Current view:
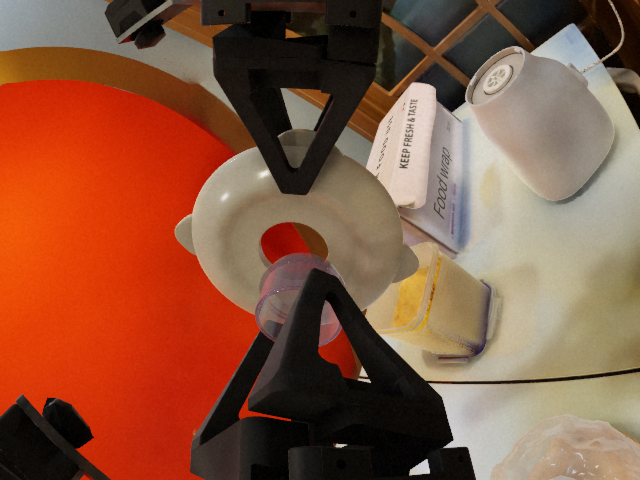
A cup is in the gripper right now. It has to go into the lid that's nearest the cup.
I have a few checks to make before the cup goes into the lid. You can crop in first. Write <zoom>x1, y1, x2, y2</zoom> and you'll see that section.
<zoom>130, 60, 460, 390</zoom>
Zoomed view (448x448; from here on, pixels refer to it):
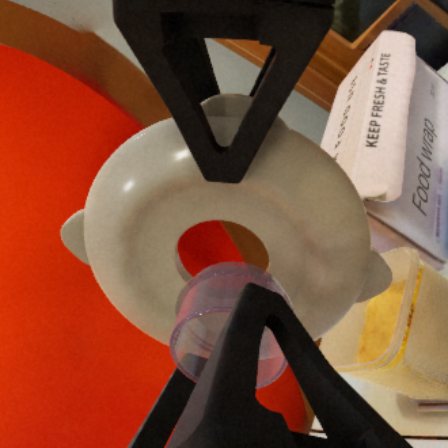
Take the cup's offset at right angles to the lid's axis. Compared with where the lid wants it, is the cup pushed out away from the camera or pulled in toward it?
Pulled in
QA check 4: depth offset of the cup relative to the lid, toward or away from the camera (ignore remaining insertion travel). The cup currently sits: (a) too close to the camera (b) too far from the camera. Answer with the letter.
a
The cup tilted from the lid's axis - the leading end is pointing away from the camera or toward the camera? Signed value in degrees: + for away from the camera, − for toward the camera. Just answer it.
+1
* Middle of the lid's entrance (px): x=219, y=269
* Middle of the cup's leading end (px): x=236, y=302
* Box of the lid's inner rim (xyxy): [123, 177, 320, 341]
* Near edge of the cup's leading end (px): x=245, y=262
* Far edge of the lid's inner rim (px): x=206, y=338
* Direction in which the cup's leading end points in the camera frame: [0.06, -0.53, 0.85]
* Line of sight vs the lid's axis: 37°
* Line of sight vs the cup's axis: 40°
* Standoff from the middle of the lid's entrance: 25 mm
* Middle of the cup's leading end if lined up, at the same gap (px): x=210, y=305
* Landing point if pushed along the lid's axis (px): x=242, y=267
